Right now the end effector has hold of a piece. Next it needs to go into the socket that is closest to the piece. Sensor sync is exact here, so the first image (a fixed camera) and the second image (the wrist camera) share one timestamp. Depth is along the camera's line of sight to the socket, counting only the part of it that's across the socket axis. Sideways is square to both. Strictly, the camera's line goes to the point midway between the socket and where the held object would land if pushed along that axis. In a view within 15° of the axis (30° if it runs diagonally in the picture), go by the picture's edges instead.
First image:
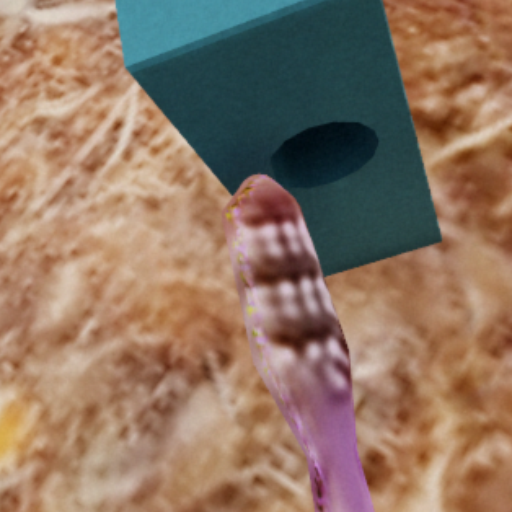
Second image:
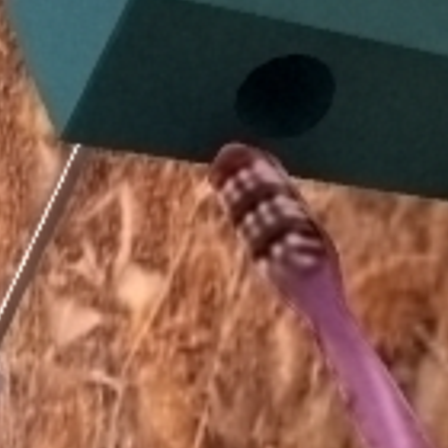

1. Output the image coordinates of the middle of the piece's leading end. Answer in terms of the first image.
(254, 186)

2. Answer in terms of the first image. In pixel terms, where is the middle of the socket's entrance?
(321, 157)

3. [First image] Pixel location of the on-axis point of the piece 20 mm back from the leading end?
(285, 312)

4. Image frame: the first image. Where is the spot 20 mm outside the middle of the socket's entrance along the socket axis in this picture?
(354, 273)

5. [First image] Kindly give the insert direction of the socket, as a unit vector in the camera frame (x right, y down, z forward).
[-0.19, -0.86, 0.47]

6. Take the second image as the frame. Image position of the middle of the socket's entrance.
(285, 98)

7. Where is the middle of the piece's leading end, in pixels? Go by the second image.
(236, 156)

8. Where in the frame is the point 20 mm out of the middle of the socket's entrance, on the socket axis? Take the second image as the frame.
(330, 175)

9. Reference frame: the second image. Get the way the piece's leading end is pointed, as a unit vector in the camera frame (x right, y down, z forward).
[-0.33, -0.61, 0.72]

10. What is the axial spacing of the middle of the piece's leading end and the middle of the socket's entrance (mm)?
4.8

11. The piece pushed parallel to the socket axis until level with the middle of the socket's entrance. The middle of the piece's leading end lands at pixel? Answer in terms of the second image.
(226, 138)

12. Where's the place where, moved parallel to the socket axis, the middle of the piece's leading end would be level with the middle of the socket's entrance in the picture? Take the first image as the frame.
(248, 159)

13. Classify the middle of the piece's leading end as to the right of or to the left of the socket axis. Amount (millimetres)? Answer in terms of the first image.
11.0 mm left

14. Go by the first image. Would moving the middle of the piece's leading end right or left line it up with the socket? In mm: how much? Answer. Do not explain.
11.0 mm right

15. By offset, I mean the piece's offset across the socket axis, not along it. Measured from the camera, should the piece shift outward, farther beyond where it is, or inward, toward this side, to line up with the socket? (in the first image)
Outward

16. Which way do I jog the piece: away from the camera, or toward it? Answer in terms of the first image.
away

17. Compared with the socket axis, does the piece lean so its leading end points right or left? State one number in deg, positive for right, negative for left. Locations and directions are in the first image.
-1

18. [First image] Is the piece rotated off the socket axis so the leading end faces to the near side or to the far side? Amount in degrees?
0 degrees
